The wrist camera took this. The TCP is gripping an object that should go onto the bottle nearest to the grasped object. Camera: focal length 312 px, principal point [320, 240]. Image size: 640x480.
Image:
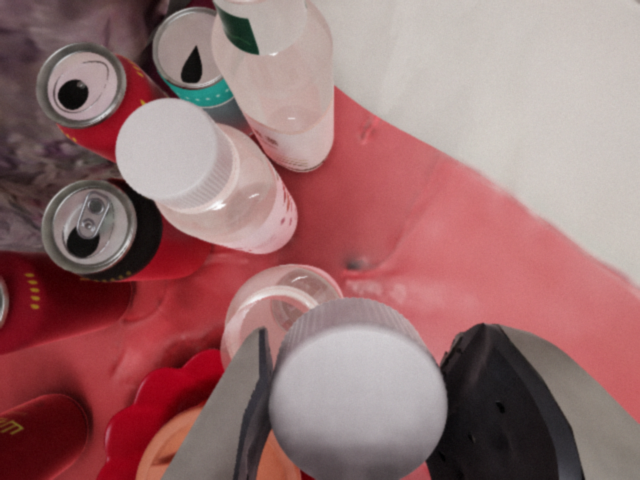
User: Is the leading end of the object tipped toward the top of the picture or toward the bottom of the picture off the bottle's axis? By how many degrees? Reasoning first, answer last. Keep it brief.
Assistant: Leading end at [351, 369]
10 mm back along its center line: [354, 391]
If it were straight, that would be at [353, 382]
The difference has a component of 9.4 px toward the bottom of the picture
At about 4.17 px/mm, that's 9.4 / 4.17 = 2.3 mm
Its back end leans asin(2.3 / 10) = 13° that way, so its leading end points toward the top of the picture
Answer: 13 degrees up
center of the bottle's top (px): [277, 339]
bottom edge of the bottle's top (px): [276, 391]
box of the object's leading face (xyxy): [276, 296, 426, 437]
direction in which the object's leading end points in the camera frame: [0.01, -0.13, 0.99]
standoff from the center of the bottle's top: 41.6 mm
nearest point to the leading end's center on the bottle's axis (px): [251, 371]
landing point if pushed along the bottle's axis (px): [345, 337]
